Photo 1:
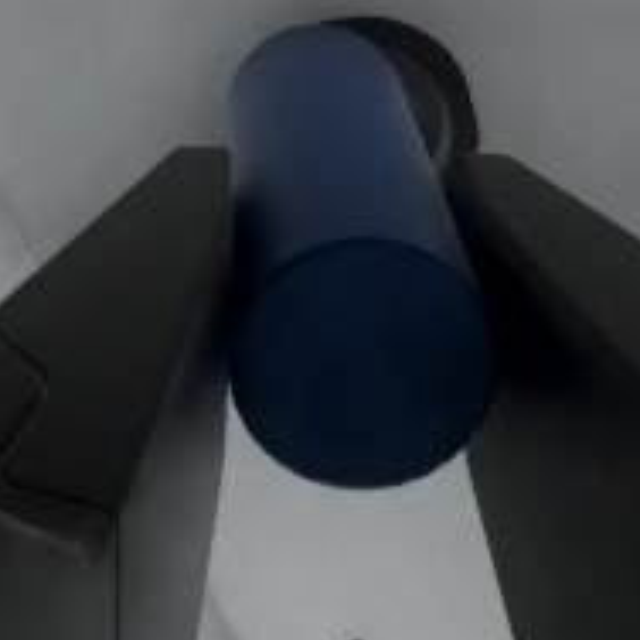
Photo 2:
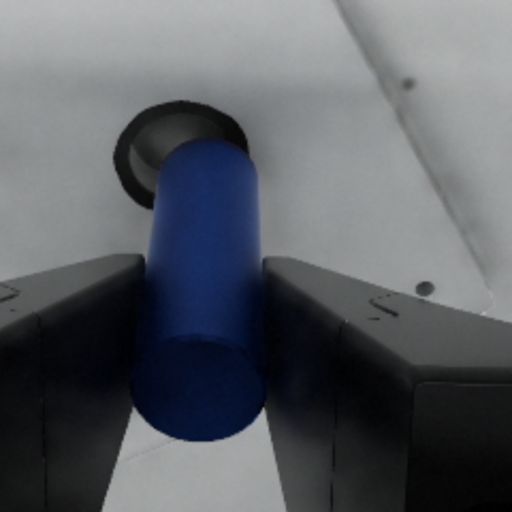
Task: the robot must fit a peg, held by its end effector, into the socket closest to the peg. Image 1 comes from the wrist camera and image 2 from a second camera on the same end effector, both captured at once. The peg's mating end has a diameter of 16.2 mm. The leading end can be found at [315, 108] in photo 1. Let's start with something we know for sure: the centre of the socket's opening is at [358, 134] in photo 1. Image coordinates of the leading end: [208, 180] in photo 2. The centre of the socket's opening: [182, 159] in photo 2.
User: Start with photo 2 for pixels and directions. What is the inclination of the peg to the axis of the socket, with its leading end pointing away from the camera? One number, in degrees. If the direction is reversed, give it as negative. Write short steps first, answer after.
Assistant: Leading end at [208, 180]
30 mm back along its center line: [202, 292]
If it were straight, that would be at [215, 305]
The difference has a component of 13.7 px closer to the camera
At about 5.75 px/mm, that's 13.7 / 5.75 = 2.4 mm
Its rear end leans asin(2.4 / 30) = 5° that way, so its leading end points farther from the camera
Answer: 5
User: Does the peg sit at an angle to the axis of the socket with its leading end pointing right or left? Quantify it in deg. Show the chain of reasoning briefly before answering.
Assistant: Leading end at [208, 180]
30 mm back along its center line: [202, 292]
If it were straight, that would be at [215, 305]
The difference has a component of 12.5 px left
At about 7.4 px/mm, that's 12.5 / 7.4 = 1.7 mm
Its rear end leans asin(1.7 / 30) = 3° that way, so its leading end points right
Answer: 3° right
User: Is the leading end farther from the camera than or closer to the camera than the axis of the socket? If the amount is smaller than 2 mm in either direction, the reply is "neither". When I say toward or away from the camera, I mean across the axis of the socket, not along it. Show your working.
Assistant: Photo 2: leading end at [208, 180], socket at [182, 159]
Photo 1: leading end at [315, 108], socket at [358, 134]
Let g be the gap along the axis, d the offset away from photo 2's camera, and s the offset to the right in photo 2
s ≈ 4.1 mm
In photo 2 it looks 3.5 mm out along the axis: 0.55 g + 0.84 d - 0.02 s = 3.5
In photo 1 it looks -2.7 mm out along the axis: 0.24 g - 0.96 d - 0.12 s = -2.7
Solving: g = 2.2 mm, d = 2.8 mm
Answer: farther
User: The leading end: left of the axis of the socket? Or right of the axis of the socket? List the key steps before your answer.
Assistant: Leading end at [208, 180], socket at [182, 159]
Gap along the axis ≈ 2.1 mm
Pushed straight in, it lands at [207, 173]
Its miss has a component of 25.0 px right
Scale that way ≈ 6.16 px/mm
Offset = 25.0 / 6.16 = 4.1 mm
Answer: right
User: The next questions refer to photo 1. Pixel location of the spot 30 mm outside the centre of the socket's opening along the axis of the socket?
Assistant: [371, 234]
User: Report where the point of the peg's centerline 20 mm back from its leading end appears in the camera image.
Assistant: [329, 186]
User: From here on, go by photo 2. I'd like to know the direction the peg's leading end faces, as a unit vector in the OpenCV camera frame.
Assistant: [0.04, -0.40, 0.92]
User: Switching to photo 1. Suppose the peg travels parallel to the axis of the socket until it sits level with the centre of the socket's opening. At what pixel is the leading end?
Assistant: [315, 103]
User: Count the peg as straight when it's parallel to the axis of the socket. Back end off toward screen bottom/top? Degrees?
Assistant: Toward screen bottom, 5°
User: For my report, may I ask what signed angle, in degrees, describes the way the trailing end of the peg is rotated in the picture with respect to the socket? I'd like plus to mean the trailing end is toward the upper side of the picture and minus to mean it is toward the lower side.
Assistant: -5°
